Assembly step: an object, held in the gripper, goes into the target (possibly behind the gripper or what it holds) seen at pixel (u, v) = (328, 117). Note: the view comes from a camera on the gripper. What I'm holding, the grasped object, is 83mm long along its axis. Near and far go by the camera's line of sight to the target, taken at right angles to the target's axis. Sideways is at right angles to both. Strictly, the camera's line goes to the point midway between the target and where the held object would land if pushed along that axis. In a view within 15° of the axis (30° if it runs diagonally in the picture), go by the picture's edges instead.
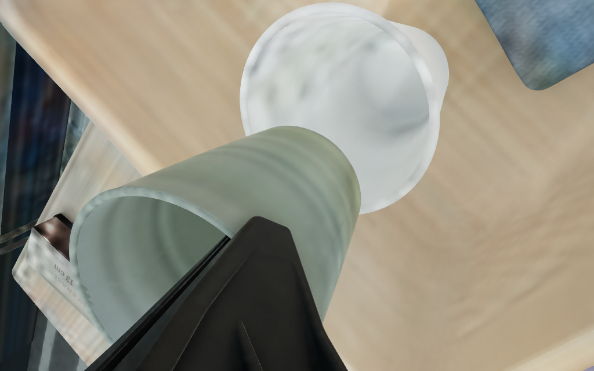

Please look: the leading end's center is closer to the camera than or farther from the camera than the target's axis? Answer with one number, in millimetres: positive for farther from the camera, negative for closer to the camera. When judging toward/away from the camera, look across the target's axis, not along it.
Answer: +20.7
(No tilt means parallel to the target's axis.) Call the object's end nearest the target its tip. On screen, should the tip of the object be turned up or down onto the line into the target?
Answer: down
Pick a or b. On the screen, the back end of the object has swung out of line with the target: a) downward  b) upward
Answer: a
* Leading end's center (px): (300, 185)
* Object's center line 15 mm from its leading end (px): (284, 202)
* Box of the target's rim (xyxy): [244, 12, 430, 208]
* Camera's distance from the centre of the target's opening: 20.1 cm
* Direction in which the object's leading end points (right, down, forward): [0.42, -0.43, 0.80]
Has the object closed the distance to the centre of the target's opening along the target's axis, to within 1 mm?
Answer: No
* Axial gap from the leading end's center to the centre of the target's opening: 14.4 mm
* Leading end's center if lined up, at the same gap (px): (313, 126)
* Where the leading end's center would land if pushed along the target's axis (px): (315, 174)
